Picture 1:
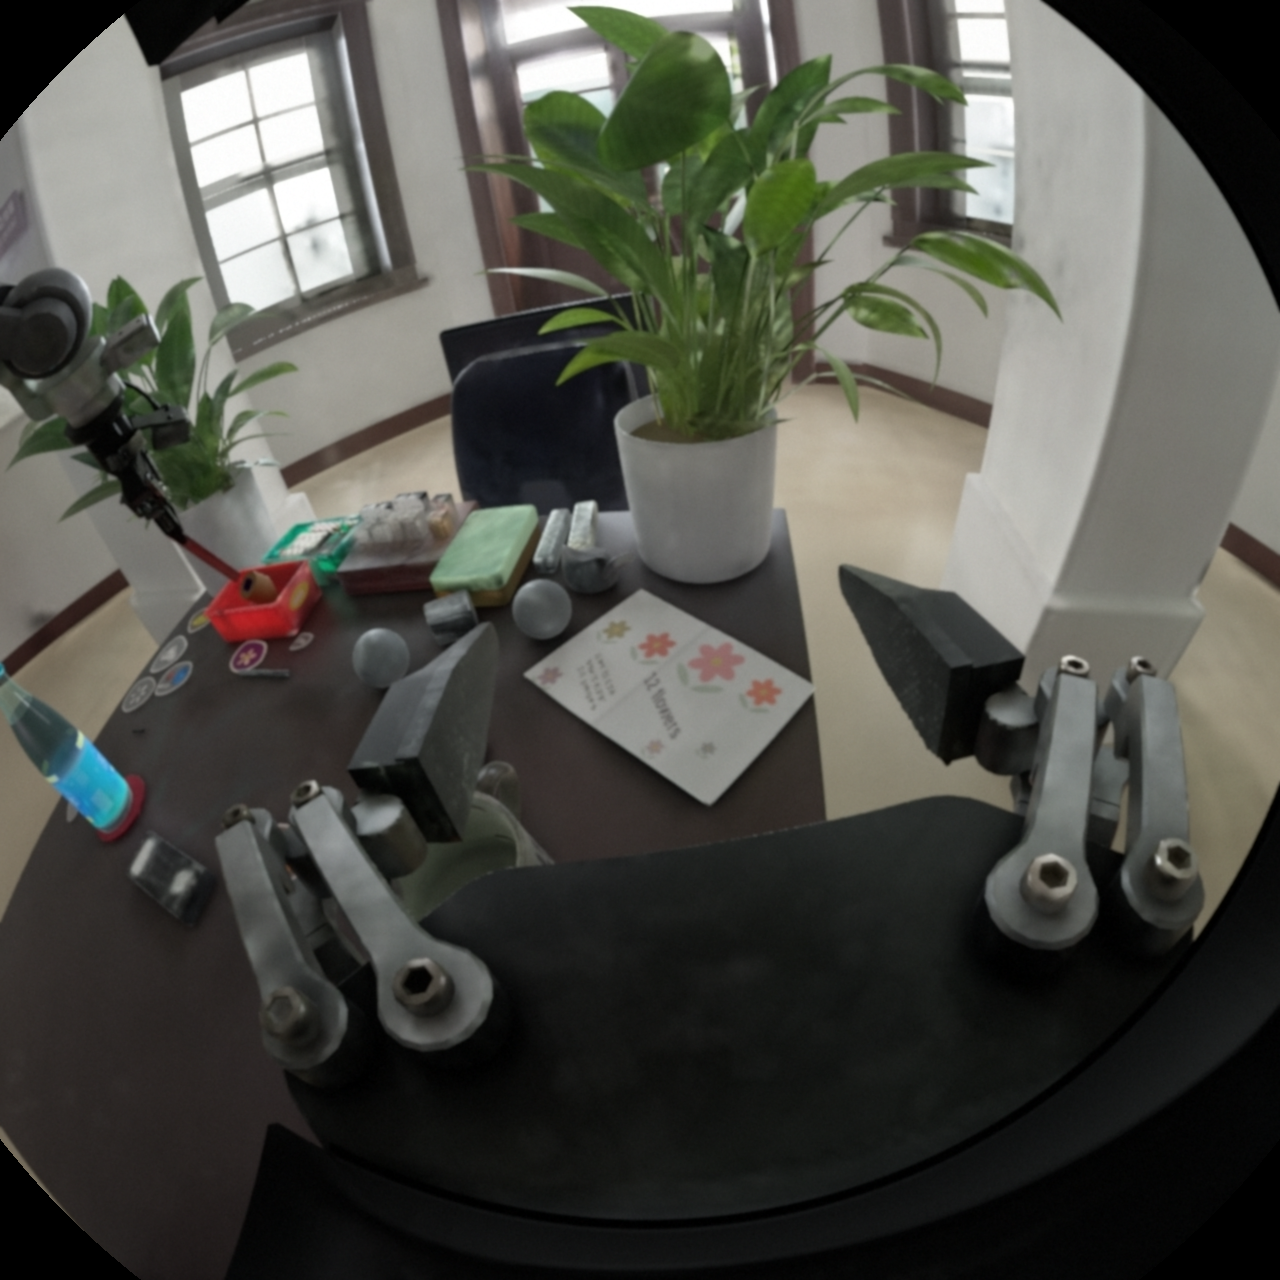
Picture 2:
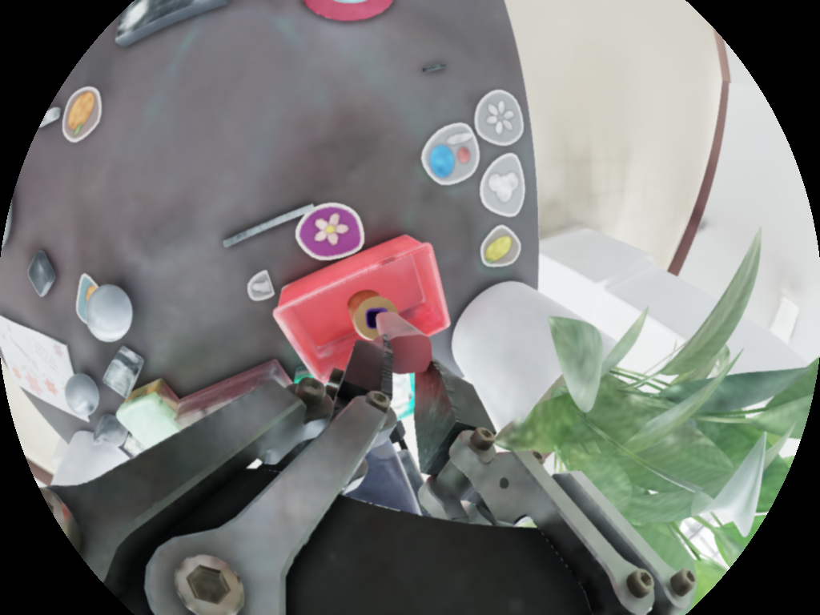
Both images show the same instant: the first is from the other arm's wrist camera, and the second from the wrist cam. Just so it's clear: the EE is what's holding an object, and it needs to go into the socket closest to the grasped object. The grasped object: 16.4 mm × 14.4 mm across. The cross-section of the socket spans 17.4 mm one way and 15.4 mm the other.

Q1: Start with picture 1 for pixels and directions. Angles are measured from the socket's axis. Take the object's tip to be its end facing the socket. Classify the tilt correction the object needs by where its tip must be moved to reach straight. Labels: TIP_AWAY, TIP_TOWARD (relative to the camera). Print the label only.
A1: TIP_TOWARD

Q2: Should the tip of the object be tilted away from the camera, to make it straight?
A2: No

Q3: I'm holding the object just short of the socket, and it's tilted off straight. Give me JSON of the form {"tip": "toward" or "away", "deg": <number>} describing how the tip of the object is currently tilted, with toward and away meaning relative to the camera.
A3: {"tip": "away", "deg": 8}

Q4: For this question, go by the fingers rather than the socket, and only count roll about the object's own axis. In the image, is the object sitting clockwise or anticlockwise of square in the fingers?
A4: anticlockwise

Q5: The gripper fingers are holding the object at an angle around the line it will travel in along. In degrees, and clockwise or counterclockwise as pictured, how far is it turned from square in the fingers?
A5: 28 degrees, counterclockwise

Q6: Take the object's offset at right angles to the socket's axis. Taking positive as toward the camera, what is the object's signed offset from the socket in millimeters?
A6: -3.8 mm

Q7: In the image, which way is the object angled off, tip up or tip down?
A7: Tip down

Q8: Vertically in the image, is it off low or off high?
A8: High
